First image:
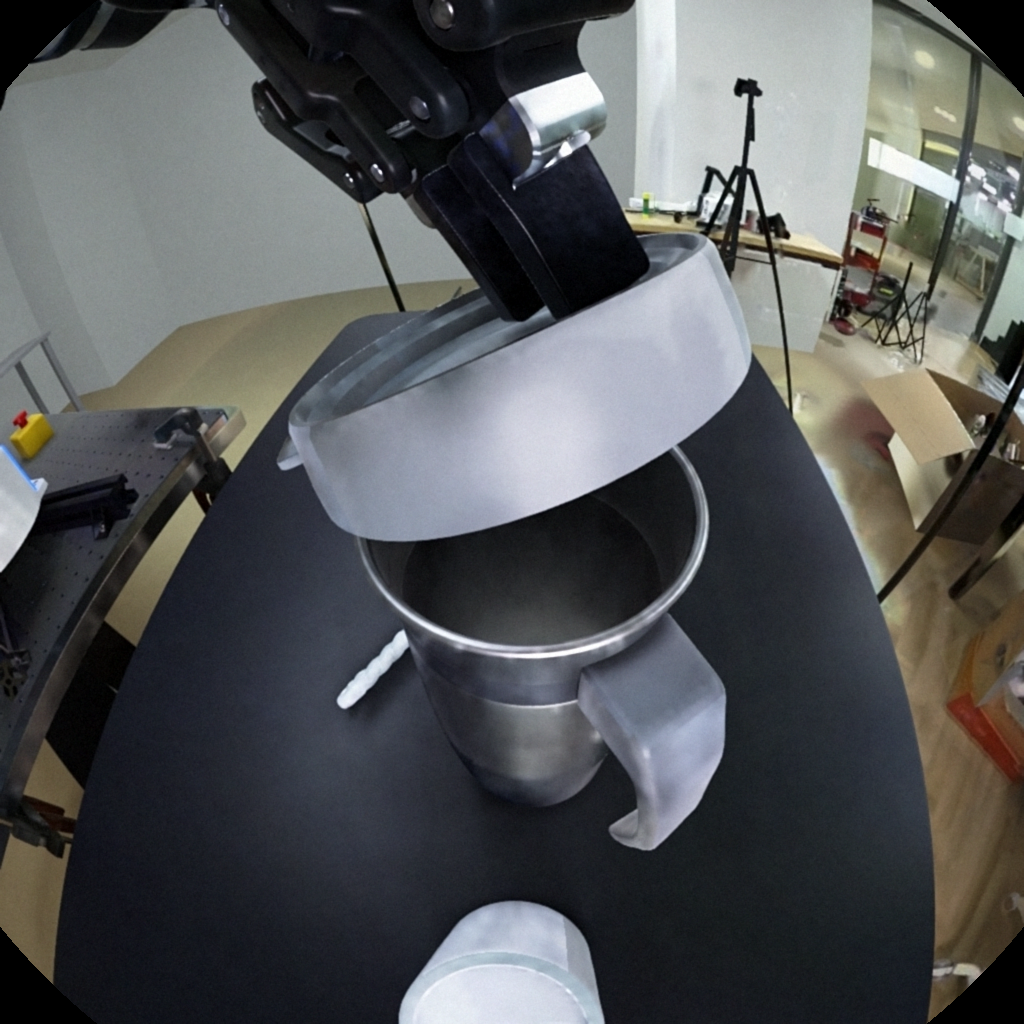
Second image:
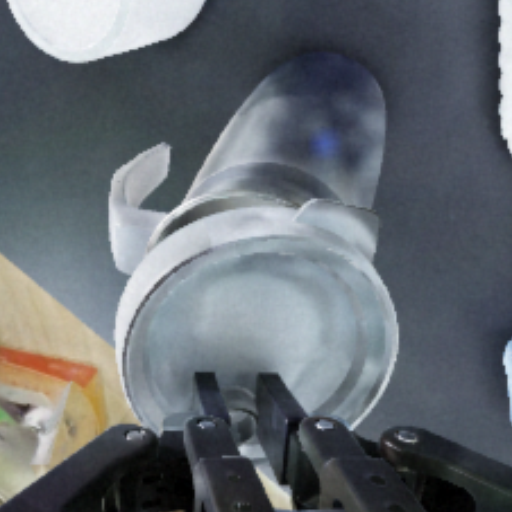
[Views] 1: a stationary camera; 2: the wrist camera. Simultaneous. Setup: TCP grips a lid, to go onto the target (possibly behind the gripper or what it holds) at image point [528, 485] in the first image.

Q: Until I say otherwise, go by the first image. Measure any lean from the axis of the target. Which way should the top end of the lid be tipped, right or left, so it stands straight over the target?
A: It should be tipped right.
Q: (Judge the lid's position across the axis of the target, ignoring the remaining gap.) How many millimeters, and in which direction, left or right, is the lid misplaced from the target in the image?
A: 1 mm, left
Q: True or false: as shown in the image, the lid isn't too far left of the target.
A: False
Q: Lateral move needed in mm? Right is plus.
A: 1 mm
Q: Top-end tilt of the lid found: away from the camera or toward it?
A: The top end is tilted 13° away from the camera.
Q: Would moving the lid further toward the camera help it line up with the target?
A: Yes
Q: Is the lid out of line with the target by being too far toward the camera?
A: No
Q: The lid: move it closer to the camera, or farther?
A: Closer
